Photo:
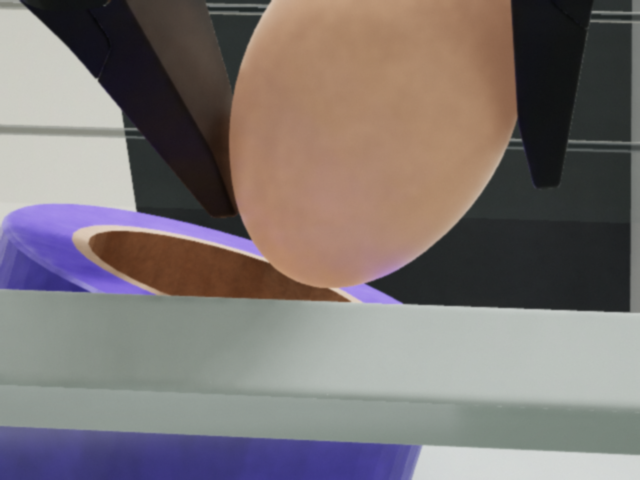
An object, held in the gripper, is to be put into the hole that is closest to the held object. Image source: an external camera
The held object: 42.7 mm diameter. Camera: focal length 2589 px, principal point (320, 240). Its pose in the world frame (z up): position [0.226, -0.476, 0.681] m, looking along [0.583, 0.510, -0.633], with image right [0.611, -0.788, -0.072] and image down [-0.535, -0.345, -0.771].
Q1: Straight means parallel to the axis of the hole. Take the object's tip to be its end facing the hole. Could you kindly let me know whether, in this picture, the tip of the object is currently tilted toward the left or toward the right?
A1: The tip is tilted toward the left.

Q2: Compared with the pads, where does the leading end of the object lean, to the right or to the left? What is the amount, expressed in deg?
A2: 32° left

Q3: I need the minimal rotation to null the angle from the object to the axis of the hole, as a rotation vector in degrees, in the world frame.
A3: [-9, 4, 6]

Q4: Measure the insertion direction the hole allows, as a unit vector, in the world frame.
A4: [-0.57, 0.00, -0.82]

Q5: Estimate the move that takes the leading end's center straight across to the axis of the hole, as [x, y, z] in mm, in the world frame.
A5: [-4.8, 8.1, 3.4]

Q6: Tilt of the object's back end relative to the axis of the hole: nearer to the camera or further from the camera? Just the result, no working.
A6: nearer

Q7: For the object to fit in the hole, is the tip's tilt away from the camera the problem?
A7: Yes

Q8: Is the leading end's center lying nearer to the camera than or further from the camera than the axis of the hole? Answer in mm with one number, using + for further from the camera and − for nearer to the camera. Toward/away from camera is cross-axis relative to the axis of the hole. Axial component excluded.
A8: 0.7

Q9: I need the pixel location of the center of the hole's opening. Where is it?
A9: (229, 280)

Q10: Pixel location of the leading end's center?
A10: (296, 275)

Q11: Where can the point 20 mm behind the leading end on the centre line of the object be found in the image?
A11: (346, 166)

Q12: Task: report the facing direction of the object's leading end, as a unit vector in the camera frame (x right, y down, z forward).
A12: [-0.39, 0.86, 0.33]

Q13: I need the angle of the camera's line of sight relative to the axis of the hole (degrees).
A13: 78

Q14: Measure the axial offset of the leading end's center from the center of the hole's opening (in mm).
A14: 3.8

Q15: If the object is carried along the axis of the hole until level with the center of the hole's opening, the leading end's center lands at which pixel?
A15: (290, 298)
